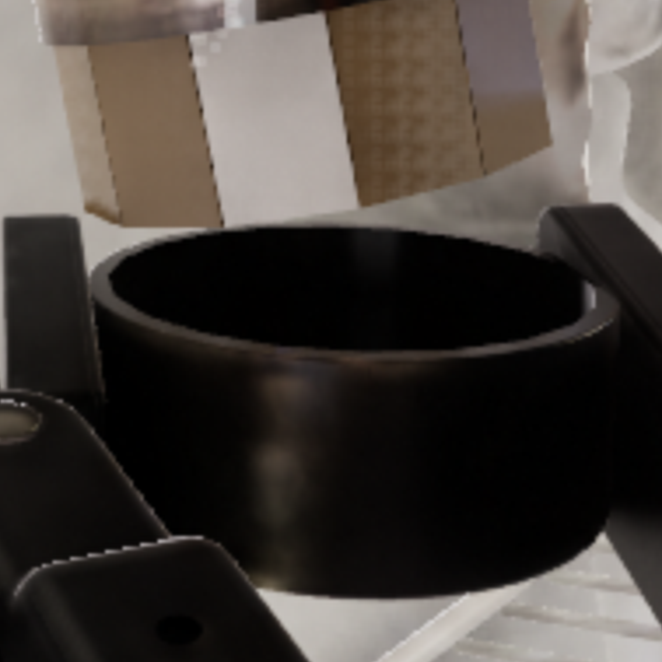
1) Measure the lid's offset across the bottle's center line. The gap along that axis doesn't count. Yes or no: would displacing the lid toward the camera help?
Yes

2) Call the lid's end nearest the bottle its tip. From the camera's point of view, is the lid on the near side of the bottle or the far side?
The far side.

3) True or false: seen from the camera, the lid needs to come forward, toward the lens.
True

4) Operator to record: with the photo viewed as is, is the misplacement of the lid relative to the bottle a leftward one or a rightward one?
Rightward

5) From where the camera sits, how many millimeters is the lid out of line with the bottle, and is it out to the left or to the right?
0.7 mm, to the right

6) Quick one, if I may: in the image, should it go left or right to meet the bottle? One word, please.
left

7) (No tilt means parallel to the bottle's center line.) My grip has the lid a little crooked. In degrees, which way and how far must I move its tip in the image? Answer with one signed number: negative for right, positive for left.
11°

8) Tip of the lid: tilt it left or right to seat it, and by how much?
Left by 11°

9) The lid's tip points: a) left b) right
b

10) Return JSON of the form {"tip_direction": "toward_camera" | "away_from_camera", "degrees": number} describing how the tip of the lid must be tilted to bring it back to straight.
{"tip_direction": "away_from_camera", "degrees": 2}

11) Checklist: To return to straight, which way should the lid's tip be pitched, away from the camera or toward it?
The tip should be pitched 2° away from the camera.

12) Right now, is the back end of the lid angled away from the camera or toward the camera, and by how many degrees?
Away from the camera, 2 degrees
